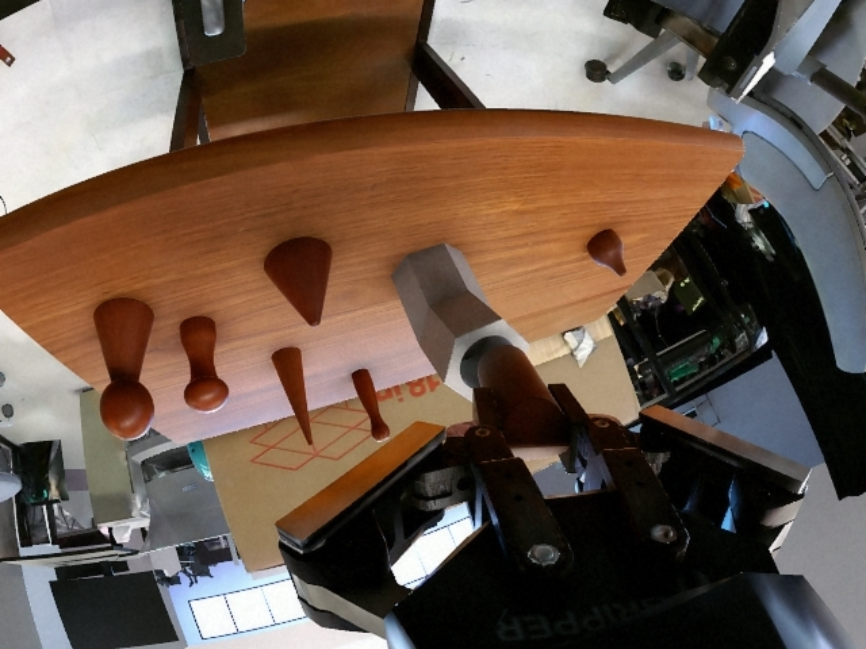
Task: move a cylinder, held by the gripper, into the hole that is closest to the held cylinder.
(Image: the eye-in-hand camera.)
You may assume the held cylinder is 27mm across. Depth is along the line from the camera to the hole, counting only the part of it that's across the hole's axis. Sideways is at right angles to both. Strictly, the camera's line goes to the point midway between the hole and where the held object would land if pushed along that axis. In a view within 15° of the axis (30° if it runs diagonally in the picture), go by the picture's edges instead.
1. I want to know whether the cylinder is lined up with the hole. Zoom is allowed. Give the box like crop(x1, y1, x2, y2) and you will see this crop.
crop(400, 290, 680, 570)
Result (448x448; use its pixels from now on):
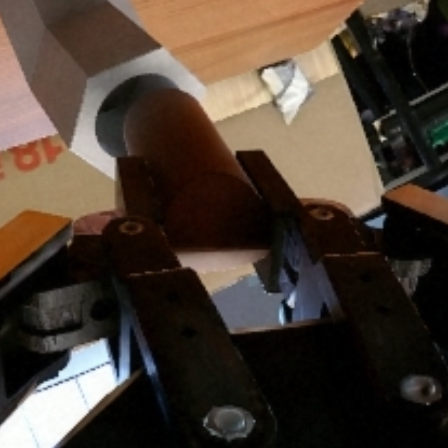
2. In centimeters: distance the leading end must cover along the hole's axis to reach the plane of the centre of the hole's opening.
1.1 cm
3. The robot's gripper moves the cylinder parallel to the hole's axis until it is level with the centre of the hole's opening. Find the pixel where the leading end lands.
[149, 111]
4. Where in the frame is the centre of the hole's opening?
[140, 118]
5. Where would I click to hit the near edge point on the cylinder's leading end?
[139, 96]
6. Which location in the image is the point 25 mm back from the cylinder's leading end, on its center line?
[178, 158]
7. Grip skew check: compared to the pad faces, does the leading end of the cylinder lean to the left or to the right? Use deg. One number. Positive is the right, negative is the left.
-1
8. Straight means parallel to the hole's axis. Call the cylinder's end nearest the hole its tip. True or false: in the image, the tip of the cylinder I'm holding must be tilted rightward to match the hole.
False
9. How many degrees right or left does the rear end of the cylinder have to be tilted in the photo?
8° right.
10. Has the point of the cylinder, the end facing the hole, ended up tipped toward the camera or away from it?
Away from it
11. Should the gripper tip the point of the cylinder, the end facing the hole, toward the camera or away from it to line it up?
Toward the camera
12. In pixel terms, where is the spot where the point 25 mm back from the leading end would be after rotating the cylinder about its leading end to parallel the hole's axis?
[203, 169]
